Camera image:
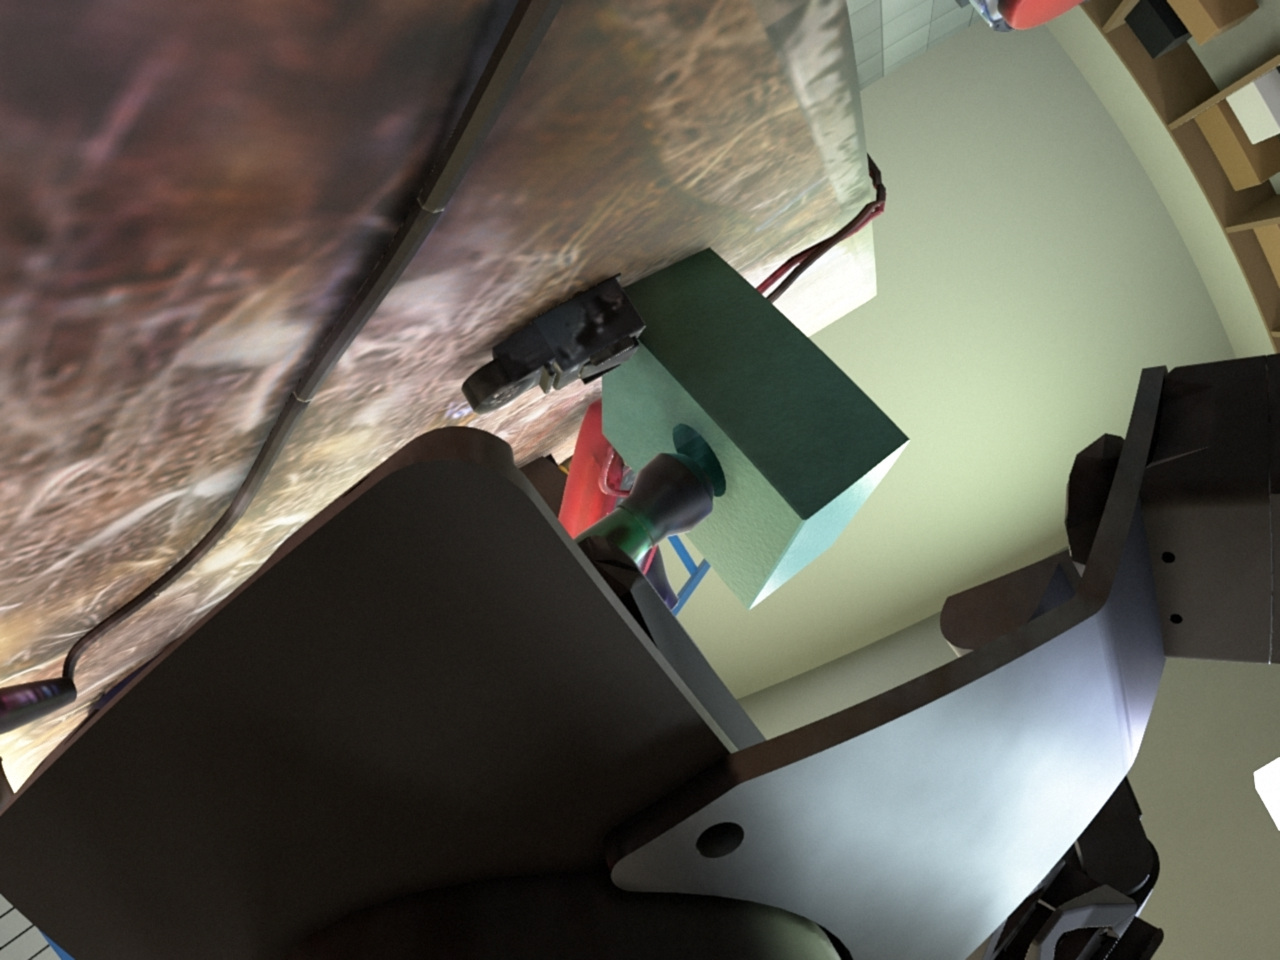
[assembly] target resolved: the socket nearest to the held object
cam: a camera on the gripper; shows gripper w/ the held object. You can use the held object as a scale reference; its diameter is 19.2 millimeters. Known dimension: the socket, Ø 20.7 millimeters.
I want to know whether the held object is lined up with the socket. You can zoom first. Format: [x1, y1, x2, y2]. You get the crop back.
[560, 360, 770, 570]
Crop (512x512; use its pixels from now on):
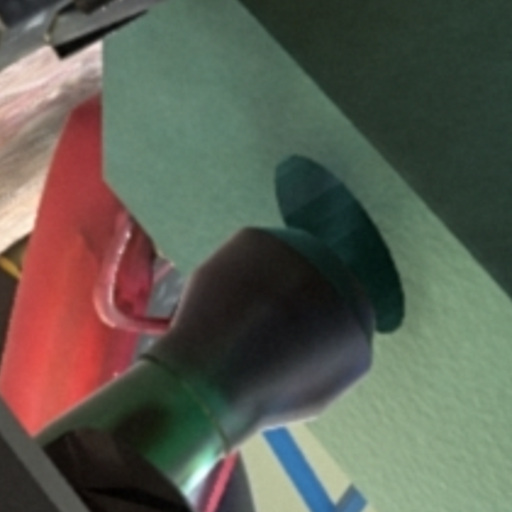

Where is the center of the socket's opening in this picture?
(338, 245)

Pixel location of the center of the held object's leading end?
(326, 281)

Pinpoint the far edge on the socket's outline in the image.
(306, 266)

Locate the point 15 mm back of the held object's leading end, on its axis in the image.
(217, 376)

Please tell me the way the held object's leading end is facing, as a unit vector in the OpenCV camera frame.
[0.73, -0.61, 0.31]

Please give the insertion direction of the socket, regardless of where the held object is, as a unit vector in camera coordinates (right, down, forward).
[0.80, -0.51, 0.31]

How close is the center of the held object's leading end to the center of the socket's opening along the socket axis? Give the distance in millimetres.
3.3 mm

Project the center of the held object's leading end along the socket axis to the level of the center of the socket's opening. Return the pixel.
(352, 265)

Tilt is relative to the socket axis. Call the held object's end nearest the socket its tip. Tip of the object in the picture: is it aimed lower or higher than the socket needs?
higher

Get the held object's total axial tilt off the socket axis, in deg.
7°
